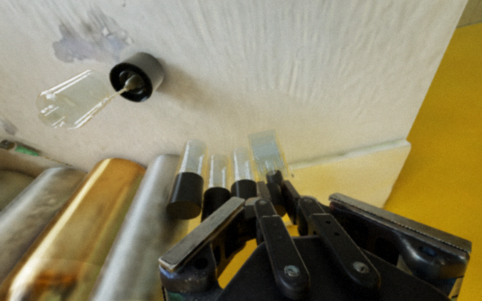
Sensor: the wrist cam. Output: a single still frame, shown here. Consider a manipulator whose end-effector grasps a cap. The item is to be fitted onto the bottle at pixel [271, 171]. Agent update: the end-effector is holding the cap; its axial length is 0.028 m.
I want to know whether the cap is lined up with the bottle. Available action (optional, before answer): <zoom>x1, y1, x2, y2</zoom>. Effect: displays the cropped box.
<zoom>220, 140, 320, 240</zoom>
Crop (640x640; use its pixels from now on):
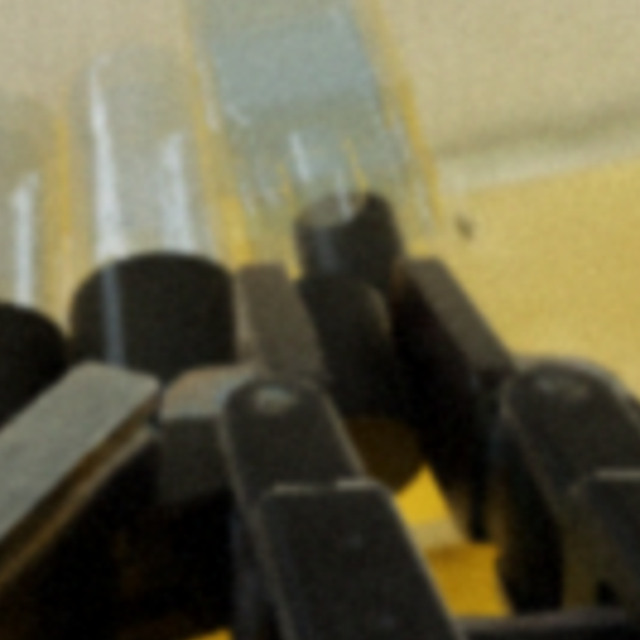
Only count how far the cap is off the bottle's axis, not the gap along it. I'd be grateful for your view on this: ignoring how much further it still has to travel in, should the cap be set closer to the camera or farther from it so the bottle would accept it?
closer
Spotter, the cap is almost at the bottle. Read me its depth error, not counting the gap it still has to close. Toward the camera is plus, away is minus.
-6 mm
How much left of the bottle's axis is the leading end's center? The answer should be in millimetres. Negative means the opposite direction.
6
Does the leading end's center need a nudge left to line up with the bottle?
no
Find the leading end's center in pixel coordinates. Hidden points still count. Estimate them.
(321, 318)
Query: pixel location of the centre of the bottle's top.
(328, 201)
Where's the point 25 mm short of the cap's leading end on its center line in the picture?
(354, 449)
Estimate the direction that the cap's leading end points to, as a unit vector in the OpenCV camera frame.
[-0.04, -0.53, 0.85]
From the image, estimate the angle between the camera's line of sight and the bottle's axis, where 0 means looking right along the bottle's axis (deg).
47.8°
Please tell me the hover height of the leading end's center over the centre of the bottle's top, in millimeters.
18 mm
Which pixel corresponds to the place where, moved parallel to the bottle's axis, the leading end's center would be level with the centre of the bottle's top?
(300, 231)
